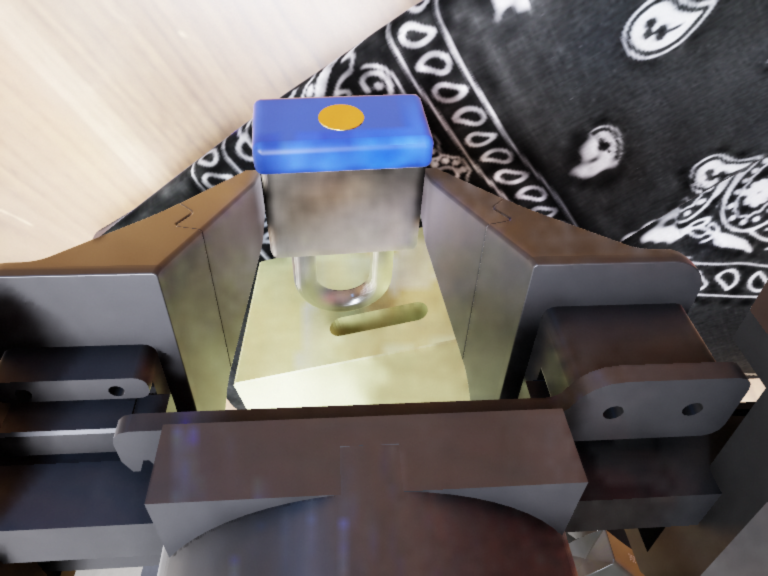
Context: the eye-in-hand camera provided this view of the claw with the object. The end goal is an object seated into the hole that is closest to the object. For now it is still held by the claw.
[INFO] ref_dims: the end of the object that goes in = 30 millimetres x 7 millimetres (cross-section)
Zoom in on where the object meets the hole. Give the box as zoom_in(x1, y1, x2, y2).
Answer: zoom_in(190, 0, 540, 350)
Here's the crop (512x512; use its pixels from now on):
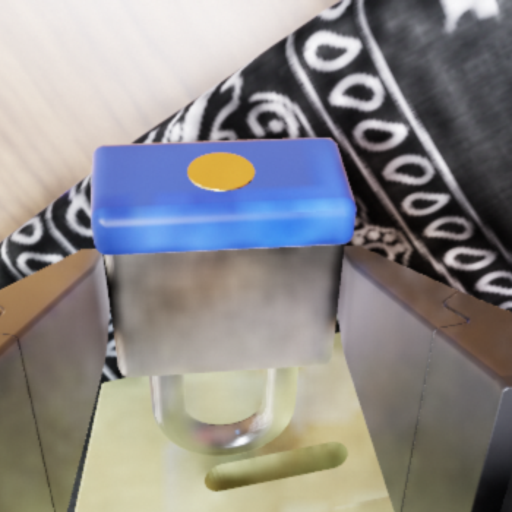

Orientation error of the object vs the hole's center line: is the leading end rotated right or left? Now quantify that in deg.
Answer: Left, 12°

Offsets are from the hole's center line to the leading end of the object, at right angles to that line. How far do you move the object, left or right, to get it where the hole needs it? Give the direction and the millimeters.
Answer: 9.3 mm right

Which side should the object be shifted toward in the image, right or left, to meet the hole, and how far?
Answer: Right, 9.3 mm

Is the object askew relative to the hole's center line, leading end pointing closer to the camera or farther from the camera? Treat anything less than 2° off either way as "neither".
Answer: Farther

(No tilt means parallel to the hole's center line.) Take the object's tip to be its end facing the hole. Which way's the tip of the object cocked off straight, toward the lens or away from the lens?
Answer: Away

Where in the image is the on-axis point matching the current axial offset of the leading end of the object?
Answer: (273, 458)

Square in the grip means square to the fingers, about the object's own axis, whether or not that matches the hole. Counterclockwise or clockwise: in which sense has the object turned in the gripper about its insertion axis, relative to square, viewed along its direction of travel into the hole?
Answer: Counterclockwise

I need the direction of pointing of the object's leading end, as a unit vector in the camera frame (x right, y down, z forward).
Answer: [-0.04, 0.67, 0.74]

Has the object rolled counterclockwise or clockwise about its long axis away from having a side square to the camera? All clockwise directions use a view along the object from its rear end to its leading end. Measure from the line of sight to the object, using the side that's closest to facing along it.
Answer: Counterclockwise

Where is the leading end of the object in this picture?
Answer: (225, 450)

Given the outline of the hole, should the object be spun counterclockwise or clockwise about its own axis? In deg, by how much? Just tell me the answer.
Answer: Clockwise, 4°

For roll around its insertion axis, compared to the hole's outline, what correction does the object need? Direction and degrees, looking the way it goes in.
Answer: Clockwise 4°

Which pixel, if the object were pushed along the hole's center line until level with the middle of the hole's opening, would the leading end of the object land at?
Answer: (227, 458)

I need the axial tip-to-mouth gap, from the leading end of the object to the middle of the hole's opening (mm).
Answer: 2.2 mm

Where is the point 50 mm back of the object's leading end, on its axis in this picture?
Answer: (222, 271)

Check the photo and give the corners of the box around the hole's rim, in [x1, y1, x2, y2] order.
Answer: [204, 442, 347, 491]

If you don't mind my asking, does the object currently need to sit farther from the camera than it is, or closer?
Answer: closer
